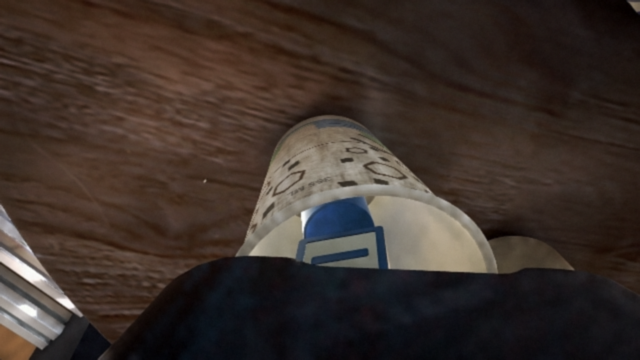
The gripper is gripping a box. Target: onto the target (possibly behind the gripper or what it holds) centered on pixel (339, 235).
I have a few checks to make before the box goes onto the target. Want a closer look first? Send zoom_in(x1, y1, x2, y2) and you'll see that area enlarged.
zoom_in(240, 140, 460, 360)
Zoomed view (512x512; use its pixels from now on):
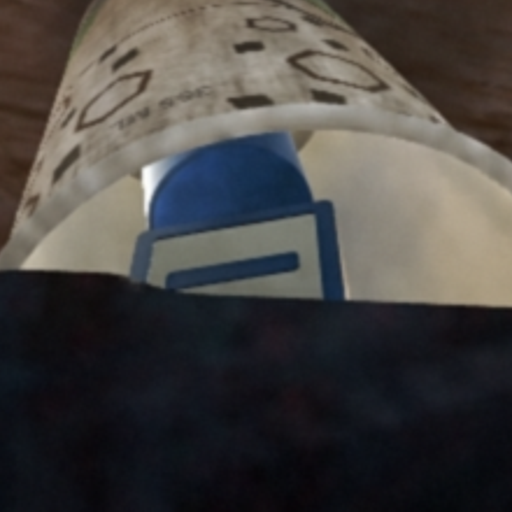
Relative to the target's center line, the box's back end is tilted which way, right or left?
Left
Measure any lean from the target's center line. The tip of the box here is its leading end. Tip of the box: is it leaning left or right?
Right.
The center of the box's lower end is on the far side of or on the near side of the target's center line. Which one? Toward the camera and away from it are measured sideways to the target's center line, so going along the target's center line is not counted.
Near side
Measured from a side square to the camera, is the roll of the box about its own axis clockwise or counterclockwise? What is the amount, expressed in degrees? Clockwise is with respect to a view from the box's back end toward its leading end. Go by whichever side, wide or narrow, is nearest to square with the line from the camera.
Counterclockwise, 7°
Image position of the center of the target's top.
(231, 222)
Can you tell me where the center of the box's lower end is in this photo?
(251, 298)
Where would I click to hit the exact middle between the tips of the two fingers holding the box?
(236, 346)
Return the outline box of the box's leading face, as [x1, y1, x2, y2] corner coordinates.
[136, 197, 360, 389]
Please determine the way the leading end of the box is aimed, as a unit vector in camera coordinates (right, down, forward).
[0.02, -0.44, 0.90]
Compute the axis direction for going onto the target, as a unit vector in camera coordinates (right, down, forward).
[-0.08, -0.42, 0.90]
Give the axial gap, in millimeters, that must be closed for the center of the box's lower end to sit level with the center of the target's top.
24.9 mm
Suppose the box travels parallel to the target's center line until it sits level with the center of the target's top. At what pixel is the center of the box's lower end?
(232, 212)
